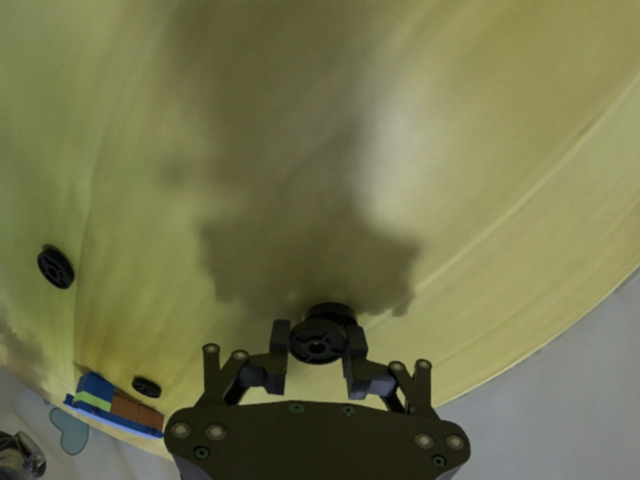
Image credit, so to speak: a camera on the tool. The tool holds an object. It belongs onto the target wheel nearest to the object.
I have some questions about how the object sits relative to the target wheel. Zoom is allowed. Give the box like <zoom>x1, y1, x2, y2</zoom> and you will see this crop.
<zoom>260, 280, 400, 420</zoom>
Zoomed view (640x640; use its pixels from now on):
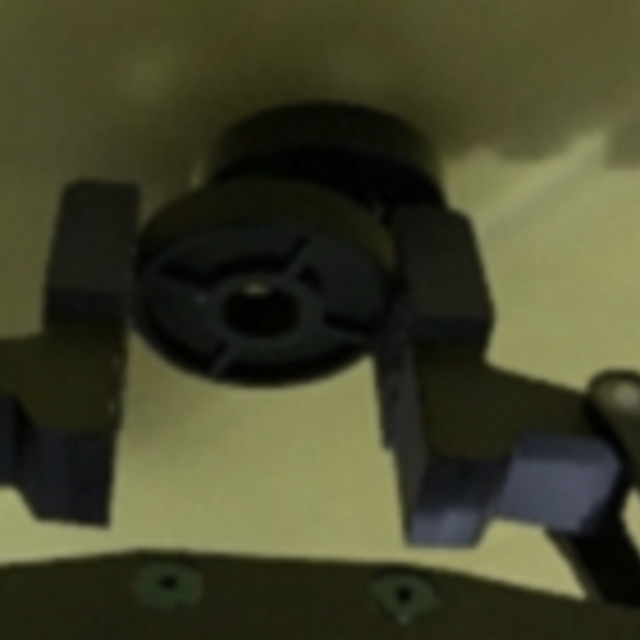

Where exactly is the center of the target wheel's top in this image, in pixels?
[320, 227]

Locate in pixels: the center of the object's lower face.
[262, 266]

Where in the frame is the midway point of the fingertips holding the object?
[260, 278]

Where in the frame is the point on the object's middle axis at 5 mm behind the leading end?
[262, 303]

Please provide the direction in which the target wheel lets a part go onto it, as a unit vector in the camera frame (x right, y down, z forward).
[0.01, -0.58, 0.81]

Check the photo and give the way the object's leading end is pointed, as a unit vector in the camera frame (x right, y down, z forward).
[0.00, -0.50, 0.86]

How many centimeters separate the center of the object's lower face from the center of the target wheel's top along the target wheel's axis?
0.53 cm

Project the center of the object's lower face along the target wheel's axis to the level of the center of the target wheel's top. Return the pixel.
[263, 225]

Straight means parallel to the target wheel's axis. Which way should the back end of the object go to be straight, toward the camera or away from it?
Away from the camera, by 5.4°.

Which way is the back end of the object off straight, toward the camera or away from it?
Toward the camera, by 5.4°.

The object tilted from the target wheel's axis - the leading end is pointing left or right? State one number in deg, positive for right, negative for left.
-0.5

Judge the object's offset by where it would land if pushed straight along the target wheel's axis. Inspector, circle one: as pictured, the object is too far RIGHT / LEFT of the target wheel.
Left

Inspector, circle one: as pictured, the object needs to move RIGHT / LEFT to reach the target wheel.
Right

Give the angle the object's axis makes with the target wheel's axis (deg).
5.4
